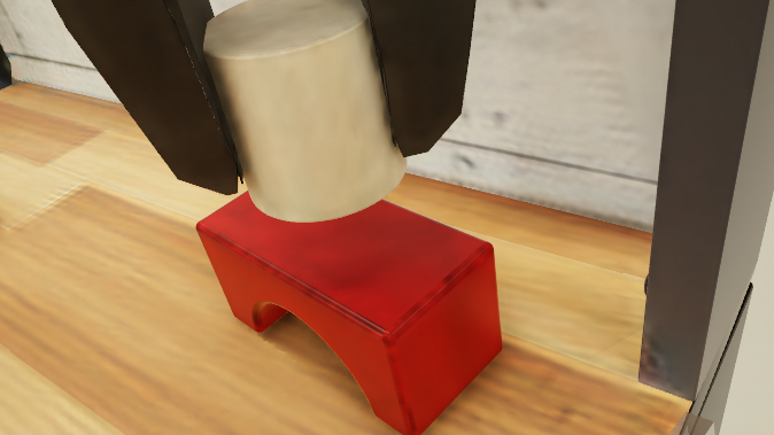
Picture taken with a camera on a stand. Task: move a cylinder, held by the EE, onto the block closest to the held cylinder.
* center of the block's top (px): [330, 231]
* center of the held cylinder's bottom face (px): [328, 175]
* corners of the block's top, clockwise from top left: [190, 223], [291, 158], [497, 240], [387, 339]
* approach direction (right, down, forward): [0.18, 0.78, 0.60]
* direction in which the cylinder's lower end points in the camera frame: [0.18, 0.78, 0.60]
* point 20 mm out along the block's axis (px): [306, 145]
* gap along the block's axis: 17 mm
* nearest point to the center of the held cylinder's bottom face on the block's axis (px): [310, 161]
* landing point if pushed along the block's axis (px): [347, 247]
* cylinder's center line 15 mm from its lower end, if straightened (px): [308, 99]
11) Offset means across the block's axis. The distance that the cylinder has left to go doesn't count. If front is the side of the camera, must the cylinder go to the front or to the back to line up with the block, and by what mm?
To the back, 7 mm.
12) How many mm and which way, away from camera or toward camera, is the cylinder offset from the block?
7 mm toward the camera.
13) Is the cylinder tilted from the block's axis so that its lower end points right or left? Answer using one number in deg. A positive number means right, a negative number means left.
0
